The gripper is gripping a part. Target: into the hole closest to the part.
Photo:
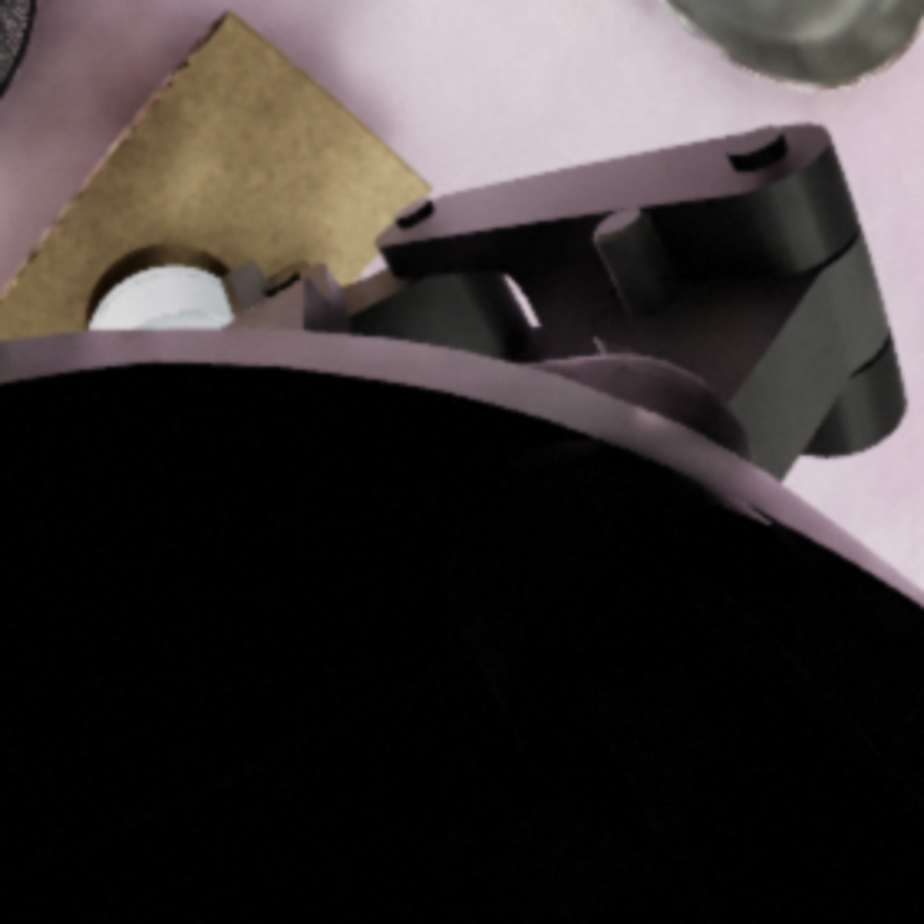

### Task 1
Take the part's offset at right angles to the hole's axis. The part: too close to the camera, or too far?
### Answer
Too far
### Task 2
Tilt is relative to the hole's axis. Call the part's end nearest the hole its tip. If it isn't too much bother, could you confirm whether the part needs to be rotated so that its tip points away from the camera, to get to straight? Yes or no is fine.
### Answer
Yes
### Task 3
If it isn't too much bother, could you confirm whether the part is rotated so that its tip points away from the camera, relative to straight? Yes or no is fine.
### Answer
No
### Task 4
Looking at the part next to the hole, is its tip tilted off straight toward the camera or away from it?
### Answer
Its tip is tilted off toward the camera.
